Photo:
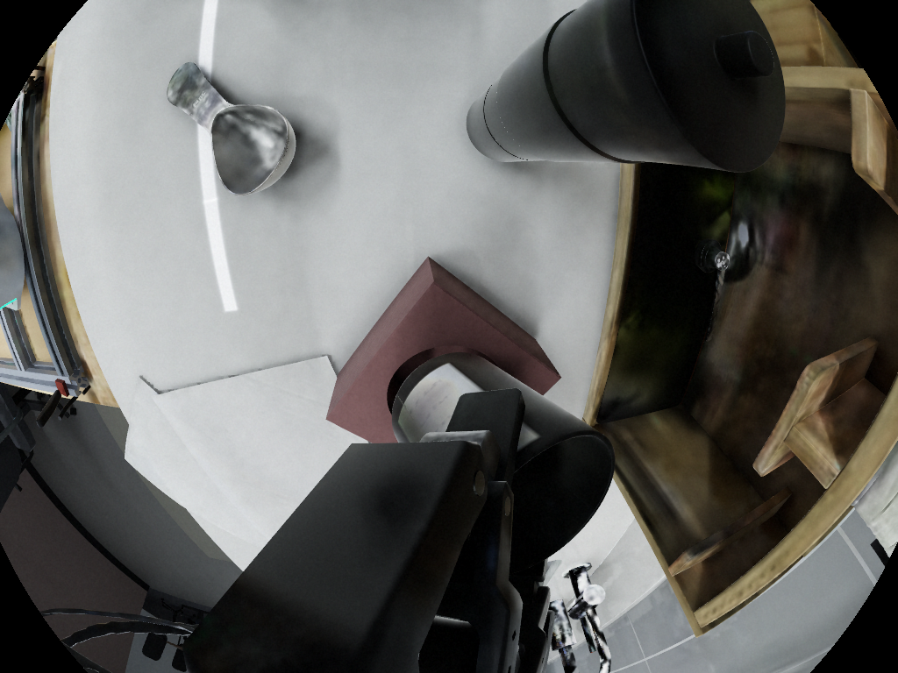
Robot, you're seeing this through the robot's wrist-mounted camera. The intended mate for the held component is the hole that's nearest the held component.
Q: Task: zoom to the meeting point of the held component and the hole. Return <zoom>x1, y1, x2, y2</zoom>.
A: <zoom>270, 190, 670, 590</zoom>
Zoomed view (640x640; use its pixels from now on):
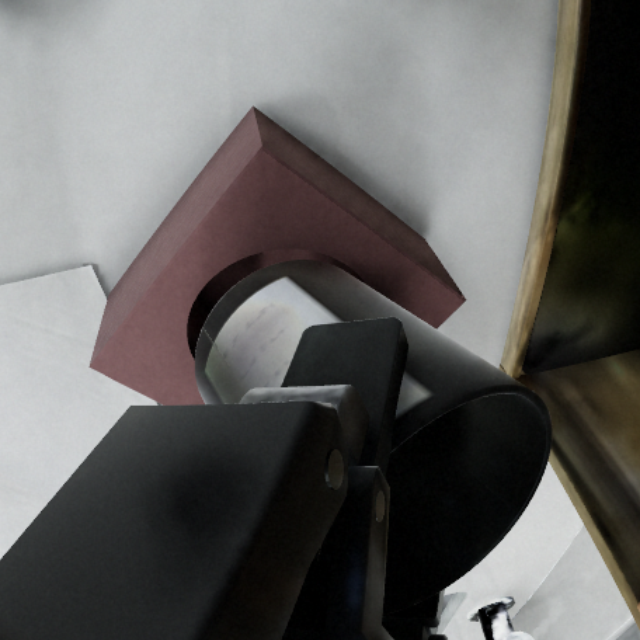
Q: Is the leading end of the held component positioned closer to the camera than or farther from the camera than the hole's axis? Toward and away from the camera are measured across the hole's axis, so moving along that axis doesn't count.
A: closer
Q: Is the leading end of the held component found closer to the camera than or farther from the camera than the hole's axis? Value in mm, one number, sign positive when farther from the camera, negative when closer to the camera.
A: -1
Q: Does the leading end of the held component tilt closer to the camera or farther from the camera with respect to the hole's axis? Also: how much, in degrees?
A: farther, 8°
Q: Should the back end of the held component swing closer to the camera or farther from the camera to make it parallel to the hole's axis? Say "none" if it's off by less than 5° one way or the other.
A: farther
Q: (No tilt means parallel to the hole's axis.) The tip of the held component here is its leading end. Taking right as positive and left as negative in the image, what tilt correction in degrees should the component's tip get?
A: 18°
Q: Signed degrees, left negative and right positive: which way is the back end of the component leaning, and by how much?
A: +18°
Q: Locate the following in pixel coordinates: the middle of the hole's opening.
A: [283, 332]
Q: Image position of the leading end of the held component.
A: [286, 349]
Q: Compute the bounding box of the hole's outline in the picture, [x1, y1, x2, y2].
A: [187, 249, 376, 400]
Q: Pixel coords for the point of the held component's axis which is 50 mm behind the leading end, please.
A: [366, 435]
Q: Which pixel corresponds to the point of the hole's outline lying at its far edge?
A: [295, 398]
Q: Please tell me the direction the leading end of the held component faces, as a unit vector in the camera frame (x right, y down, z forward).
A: [-0.40, -0.27, 0.88]
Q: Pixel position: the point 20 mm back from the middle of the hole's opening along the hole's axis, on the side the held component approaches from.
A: [290, 372]
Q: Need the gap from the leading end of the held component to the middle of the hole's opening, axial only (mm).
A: 10 mm
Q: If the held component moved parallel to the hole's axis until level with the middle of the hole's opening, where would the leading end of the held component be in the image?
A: [283, 330]
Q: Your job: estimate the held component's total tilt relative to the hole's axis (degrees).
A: 20°
